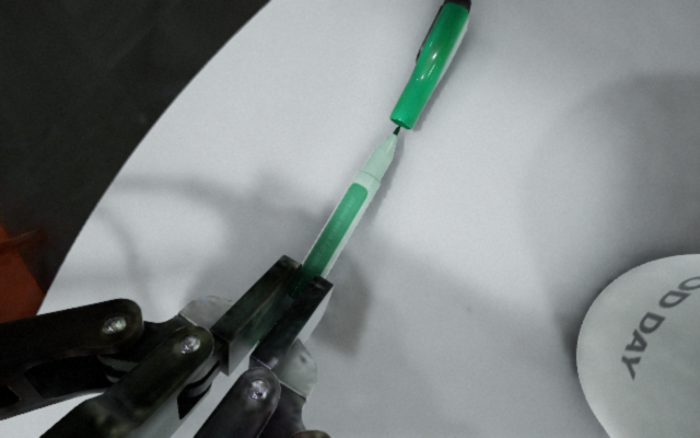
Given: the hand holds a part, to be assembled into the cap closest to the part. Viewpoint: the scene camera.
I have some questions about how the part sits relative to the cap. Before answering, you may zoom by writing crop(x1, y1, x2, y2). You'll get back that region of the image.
crop(350, 70, 460, 180)
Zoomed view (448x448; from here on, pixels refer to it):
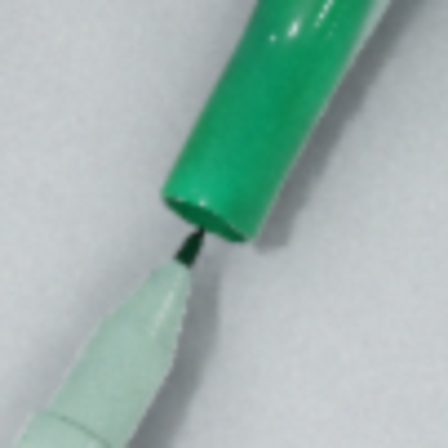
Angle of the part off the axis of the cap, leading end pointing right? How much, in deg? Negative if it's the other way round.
4
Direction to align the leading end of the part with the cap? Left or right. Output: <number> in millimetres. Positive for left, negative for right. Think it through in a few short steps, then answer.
Leading end at (204, 225), cap at (204, 220)
Gap along the axis ≈ 0.3 mm
Pushed straight in, it lands at (205, 222)
Its miss has a component of 1.8 px right
Scale that way ≈ 10.26 px/mm
Offset = 1.8 / 10.26 = 0.2 mm
Answer: 0.2
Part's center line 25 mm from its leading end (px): (76, 442)
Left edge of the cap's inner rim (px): (163, 199)
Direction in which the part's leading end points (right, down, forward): [0.51, -0.85, 0.12]
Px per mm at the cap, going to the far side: 1.9
